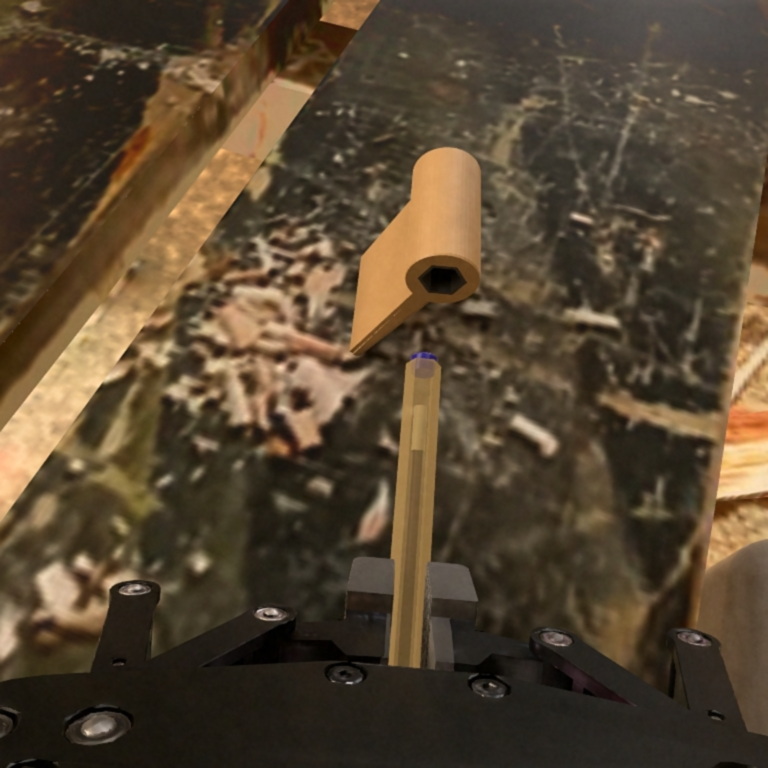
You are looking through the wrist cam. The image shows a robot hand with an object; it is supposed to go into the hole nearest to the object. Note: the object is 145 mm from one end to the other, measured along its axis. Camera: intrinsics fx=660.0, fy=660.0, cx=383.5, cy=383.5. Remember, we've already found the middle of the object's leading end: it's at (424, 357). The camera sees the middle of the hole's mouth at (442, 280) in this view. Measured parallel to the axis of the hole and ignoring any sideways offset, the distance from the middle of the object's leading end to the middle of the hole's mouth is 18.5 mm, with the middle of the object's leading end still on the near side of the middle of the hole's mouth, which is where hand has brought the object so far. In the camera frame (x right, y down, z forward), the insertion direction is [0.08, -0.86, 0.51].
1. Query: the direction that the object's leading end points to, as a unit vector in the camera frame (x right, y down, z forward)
[0.09, -0.91, 0.41]
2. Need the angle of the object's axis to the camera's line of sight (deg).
63
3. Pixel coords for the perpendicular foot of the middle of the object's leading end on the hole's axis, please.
(439, 346)
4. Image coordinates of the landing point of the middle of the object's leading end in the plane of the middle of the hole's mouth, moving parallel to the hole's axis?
(427, 291)
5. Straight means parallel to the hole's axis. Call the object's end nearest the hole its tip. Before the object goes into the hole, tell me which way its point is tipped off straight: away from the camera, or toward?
Toward
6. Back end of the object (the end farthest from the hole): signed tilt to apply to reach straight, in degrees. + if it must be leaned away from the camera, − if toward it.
-7°
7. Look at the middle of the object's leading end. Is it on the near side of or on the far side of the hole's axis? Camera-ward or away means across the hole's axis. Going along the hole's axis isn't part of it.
Far side
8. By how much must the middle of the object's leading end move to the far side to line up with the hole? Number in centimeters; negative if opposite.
-0.43
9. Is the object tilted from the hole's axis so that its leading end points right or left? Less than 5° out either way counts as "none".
none
